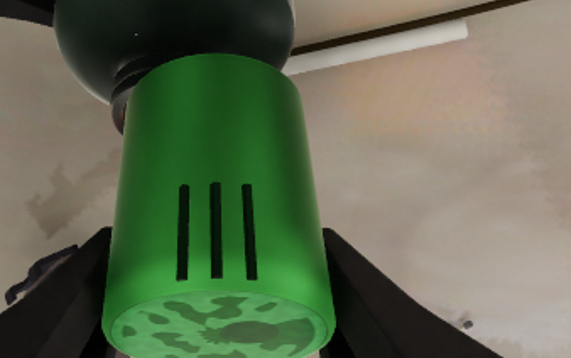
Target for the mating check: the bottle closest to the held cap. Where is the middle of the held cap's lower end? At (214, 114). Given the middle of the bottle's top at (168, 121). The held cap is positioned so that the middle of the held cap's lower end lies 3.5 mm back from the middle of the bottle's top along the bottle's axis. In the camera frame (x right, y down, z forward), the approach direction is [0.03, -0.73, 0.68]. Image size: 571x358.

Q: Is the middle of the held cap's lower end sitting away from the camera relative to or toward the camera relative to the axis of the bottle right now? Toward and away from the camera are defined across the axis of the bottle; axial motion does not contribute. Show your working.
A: Leading end at (214, 114), bottle at (168, 121)
Gap along the axis ≈ 3.5 mm
Pushed straight on, it lands at (214, 101)
Its miss has a component of 22.3 px toward the camera
Scale that way ≈ 2.92 px/mm
Offset = 22.3 / 2.92 = 7.6 mm
Answer: Toward

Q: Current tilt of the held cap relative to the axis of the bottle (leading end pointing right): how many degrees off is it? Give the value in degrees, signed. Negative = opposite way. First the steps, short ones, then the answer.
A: Leading end at (214, 114)
30 mm back along its center line: (216, 247)
If it were straight, that would be at (213, 248)
The difference has a component of 2.9 px right
At about 5.74 px/mm, that's 2.9 / 5.74 = 0.5 mm
Its rear end leans asin(0.5 / 30) = 1° that way, so its leading end points left
Answer: -1

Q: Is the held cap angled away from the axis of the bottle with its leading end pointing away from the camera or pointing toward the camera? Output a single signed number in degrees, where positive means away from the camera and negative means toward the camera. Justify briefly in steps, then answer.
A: If it were straight, the held cap would be seen about 51° from end-on
It's seen about 50° from end-on
Its rear end leans 51 - 50 = 1° toward the camera, so its leading end points away from the camera
Answer: 1
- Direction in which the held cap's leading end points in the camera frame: [0.01, -0.72, 0.69]
